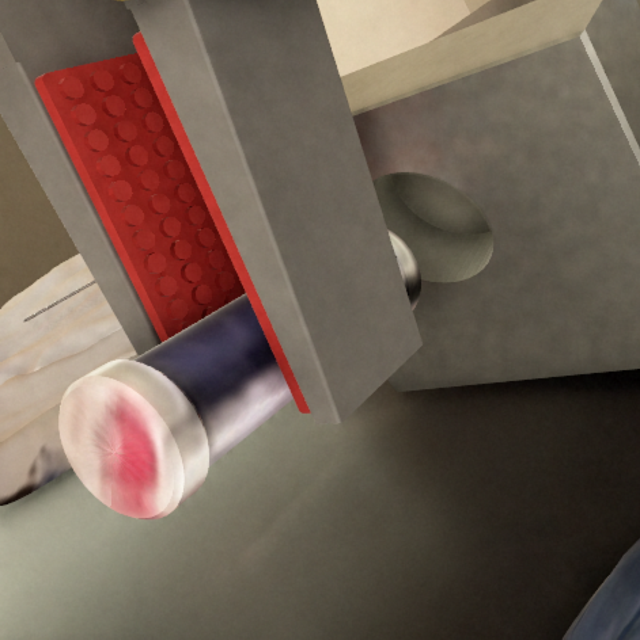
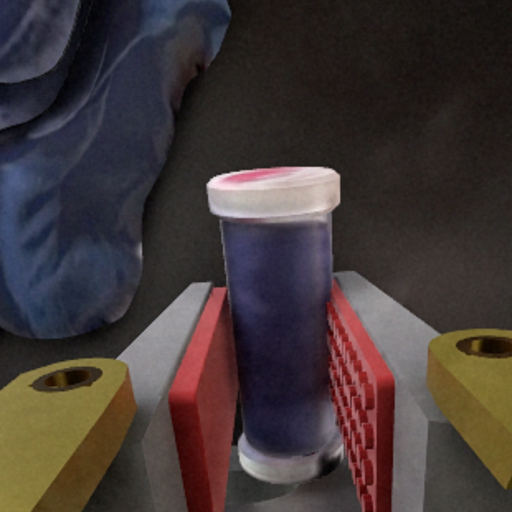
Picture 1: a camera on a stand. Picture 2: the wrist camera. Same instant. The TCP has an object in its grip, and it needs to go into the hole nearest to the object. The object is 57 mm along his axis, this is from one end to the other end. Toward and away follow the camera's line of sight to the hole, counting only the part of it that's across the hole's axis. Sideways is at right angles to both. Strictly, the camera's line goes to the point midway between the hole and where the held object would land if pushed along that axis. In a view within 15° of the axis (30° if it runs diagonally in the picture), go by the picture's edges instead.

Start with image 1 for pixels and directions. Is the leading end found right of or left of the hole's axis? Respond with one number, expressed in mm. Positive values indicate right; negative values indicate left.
-3.2

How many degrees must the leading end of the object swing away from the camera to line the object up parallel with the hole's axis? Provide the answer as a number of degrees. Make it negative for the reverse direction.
-13.9

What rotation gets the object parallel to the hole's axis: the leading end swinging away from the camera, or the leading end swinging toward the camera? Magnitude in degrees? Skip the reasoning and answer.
13.9 deg toward

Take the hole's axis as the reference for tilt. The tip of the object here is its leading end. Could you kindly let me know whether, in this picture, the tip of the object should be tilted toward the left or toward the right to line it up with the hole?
The tip should be tilted toward the left.

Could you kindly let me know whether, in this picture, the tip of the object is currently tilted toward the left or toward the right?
The tip is tilted toward the right.

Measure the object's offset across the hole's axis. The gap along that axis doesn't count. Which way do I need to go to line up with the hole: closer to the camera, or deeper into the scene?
Closer to the camera.

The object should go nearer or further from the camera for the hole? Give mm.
Nearer, 13.1 mm.
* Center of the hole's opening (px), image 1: (423, 230)
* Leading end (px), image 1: (372, 274)
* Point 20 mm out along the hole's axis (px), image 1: (373, 305)
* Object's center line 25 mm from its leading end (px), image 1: (279, 322)
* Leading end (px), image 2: (291, 457)
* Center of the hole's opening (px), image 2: (235, 485)
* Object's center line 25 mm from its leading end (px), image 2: (285, 355)
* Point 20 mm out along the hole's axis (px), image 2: (228, 394)
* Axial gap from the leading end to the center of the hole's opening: 4.4 mm
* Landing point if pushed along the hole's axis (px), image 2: (292, 476)
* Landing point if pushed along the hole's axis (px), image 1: (382, 259)
